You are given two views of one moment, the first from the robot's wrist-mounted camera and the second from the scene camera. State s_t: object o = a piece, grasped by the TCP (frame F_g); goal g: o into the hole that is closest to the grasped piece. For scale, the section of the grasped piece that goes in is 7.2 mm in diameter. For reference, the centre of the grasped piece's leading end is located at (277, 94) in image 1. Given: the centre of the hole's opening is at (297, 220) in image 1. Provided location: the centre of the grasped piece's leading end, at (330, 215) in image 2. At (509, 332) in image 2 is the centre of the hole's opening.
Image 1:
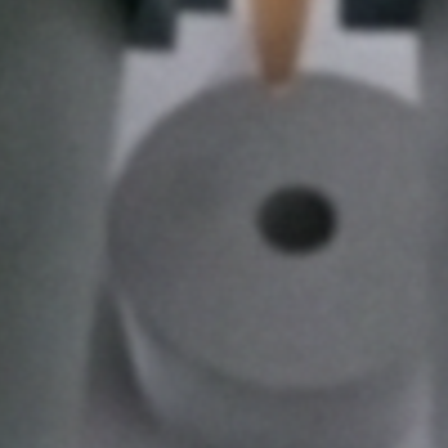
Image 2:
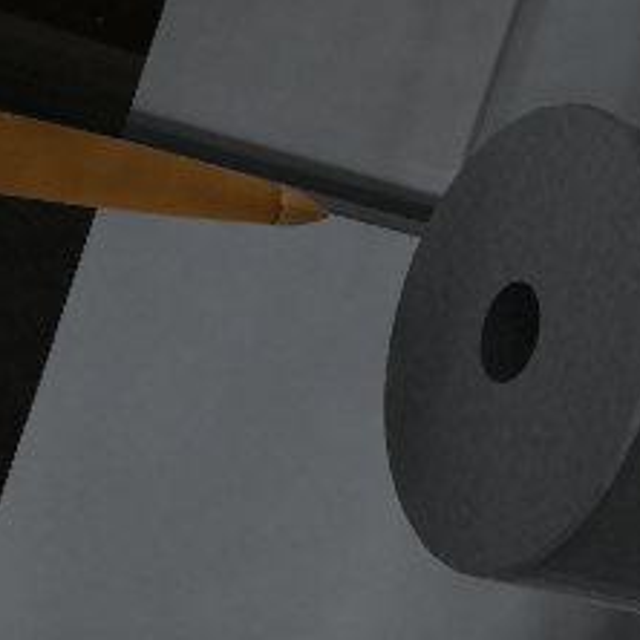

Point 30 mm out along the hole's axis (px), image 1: (300, 106)
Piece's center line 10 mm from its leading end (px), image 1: (278, 58)
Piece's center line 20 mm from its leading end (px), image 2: (144, 179)
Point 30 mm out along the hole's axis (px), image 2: (237, 256)
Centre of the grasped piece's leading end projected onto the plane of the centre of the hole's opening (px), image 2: (496, 264)
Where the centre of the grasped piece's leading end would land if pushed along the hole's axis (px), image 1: (276, 166)
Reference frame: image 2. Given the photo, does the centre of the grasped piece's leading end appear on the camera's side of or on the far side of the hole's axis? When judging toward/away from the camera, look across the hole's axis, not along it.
Far side
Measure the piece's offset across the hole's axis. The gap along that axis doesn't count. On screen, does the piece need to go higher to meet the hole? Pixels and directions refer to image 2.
No
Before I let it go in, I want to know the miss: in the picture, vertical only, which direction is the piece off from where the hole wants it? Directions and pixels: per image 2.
Up
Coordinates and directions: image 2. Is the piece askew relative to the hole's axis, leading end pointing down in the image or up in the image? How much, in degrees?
5° up
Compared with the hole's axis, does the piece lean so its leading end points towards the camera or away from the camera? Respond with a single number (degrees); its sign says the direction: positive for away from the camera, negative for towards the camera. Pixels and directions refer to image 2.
3
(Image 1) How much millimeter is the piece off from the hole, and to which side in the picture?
2.7 mm to the left
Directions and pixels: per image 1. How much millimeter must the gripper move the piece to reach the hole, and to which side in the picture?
2.7 mm to the right
